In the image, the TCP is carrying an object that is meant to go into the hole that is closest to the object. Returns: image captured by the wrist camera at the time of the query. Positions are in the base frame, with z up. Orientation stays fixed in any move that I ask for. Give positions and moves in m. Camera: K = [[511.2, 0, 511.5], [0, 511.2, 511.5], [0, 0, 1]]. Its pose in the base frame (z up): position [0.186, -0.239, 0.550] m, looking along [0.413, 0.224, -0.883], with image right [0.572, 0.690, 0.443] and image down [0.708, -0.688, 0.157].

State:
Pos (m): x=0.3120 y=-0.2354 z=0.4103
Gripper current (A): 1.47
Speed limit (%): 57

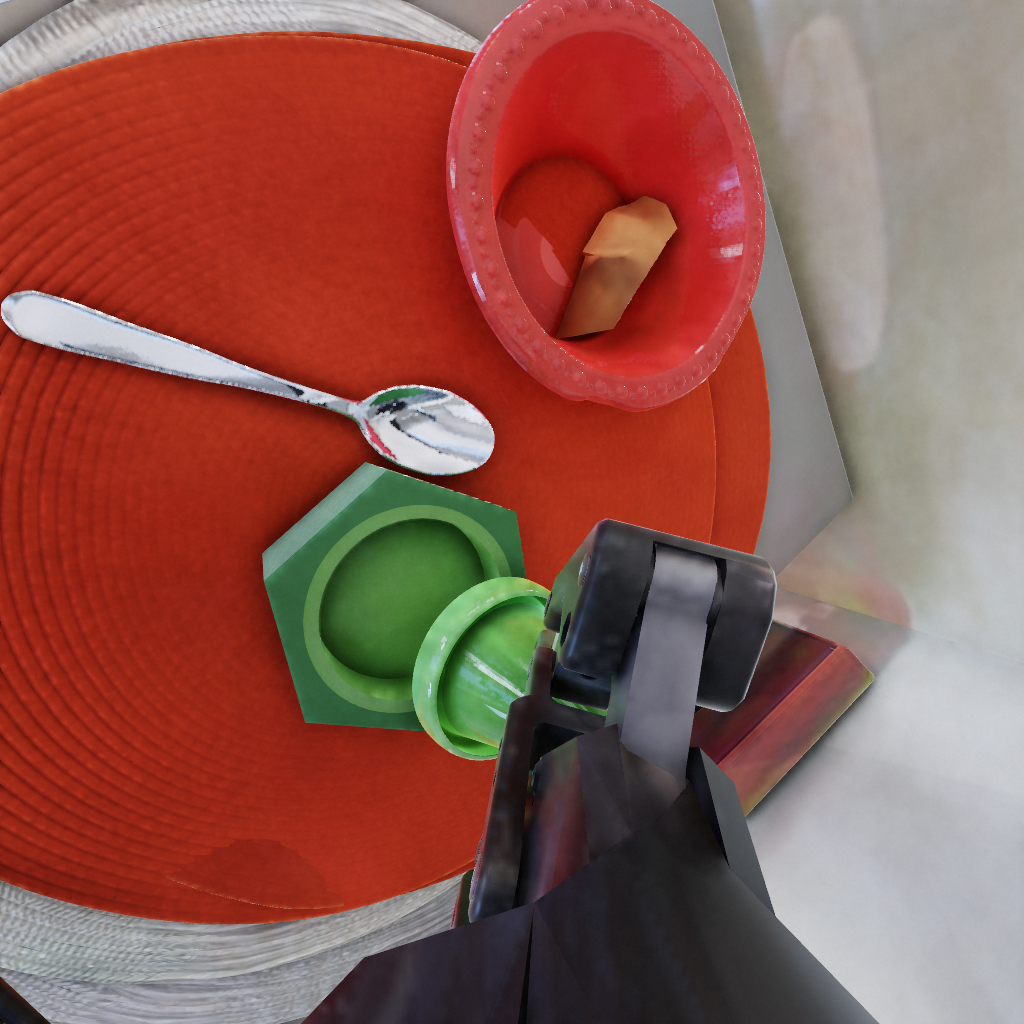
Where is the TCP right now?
x=0.3120 y=-0.2354 z=0.4103
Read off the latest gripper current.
1.47 A
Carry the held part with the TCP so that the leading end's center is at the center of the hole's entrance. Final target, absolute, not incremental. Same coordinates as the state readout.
x=0.2782 y=-0.2418 z=0.3997
